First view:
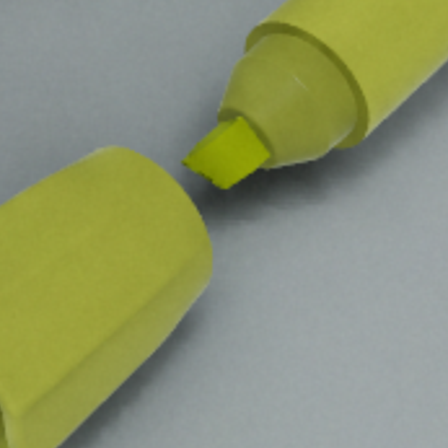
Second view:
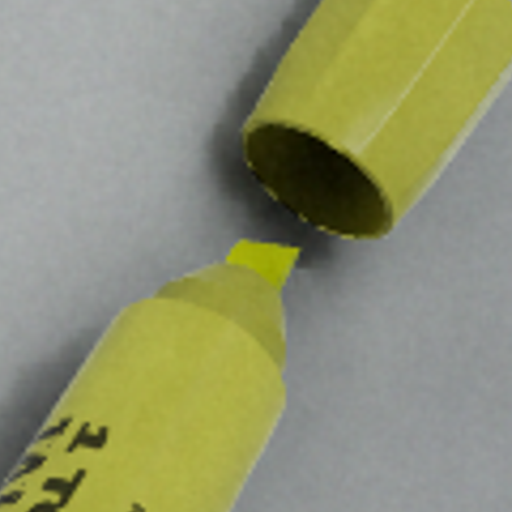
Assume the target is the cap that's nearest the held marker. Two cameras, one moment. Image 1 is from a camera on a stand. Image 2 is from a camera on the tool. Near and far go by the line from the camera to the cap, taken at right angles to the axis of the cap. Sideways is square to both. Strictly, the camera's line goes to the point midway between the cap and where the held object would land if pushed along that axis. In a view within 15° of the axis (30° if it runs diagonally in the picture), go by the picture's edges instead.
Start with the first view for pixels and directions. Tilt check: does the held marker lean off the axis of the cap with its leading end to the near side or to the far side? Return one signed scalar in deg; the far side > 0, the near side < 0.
14.1

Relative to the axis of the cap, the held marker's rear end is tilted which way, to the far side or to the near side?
near side

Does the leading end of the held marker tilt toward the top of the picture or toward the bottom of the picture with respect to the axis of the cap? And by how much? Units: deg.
3.7° down

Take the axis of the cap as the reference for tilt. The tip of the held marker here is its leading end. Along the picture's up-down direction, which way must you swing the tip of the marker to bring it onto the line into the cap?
Upward

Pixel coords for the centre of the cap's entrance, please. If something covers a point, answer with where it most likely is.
[145, 222]

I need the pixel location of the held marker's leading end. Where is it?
[193, 177]

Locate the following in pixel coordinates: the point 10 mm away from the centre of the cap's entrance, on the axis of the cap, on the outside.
[212, 170]

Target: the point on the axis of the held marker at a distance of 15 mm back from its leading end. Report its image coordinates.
[294, 88]

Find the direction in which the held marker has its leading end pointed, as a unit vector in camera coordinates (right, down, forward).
[-0.73, 0.60, -0.33]

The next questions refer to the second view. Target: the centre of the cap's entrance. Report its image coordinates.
[315, 181]

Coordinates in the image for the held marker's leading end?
[279, 242]

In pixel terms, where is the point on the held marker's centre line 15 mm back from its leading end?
[208, 362]

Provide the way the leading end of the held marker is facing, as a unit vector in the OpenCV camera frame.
[0.34, -0.65, 0.67]

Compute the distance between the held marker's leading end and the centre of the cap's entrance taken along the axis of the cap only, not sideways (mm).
7.2

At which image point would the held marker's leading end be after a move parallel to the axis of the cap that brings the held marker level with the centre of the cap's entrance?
[322, 183]

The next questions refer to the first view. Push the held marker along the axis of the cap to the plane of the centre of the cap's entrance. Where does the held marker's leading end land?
[144, 215]

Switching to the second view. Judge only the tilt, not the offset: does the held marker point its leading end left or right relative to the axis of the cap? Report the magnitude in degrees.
3.5° left
